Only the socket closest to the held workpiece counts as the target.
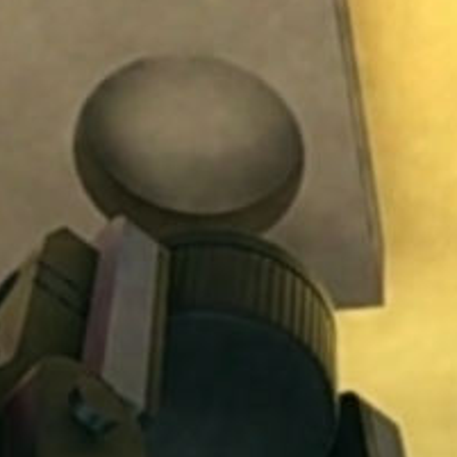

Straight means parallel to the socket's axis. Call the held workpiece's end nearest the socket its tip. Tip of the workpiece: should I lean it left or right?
Right.
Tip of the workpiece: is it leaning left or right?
Left.
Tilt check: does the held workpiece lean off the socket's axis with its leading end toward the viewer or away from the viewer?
Away
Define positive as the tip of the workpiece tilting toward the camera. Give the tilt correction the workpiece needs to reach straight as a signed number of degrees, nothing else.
3
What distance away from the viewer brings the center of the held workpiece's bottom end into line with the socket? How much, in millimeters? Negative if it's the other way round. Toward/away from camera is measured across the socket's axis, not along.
-6.4
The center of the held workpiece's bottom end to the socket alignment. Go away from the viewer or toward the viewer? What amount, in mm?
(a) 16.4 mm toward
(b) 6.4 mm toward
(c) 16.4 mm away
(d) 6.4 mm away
b
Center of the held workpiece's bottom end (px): (214,331)
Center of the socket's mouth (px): (188,156)
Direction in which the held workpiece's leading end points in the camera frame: [0.05, -0.44, 0.90]
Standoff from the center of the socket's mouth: 28.7 mm
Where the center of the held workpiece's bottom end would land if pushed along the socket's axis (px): (235,204)
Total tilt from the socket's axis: 3°
